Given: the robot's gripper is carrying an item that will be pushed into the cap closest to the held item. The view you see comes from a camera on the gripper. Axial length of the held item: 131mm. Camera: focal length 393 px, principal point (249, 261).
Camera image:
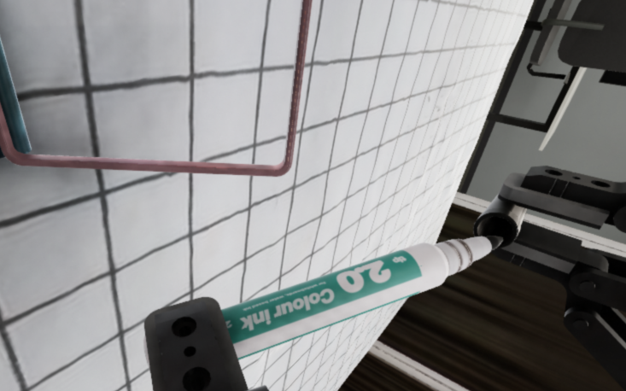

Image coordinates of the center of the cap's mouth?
(494, 231)

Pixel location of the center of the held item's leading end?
(501, 238)

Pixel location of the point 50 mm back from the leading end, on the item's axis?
(383, 280)

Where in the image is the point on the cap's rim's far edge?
(487, 243)

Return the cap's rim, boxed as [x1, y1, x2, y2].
[477, 216, 513, 245]

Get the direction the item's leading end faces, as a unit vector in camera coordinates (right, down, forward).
[0.93, -0.30, 0.20]

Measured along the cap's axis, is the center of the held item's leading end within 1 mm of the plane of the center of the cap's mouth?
no

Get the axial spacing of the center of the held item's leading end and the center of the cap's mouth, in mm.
19.4 mm

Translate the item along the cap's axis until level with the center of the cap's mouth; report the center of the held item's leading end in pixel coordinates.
(512, 219)

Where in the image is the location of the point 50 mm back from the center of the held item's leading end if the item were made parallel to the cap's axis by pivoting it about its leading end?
(464, 307)

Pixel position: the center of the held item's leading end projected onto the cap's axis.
(483, 250)

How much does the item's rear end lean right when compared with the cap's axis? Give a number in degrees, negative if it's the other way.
-30.1

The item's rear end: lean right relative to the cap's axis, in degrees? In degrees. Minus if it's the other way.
-30.1

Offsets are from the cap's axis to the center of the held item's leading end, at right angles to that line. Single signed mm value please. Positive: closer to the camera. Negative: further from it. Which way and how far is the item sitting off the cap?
7.2

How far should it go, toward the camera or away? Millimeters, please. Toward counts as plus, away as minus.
-7.2 mm

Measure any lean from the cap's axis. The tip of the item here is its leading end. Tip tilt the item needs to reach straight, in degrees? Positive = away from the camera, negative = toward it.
+12.8°

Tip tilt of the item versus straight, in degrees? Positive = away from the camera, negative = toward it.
-12.8°
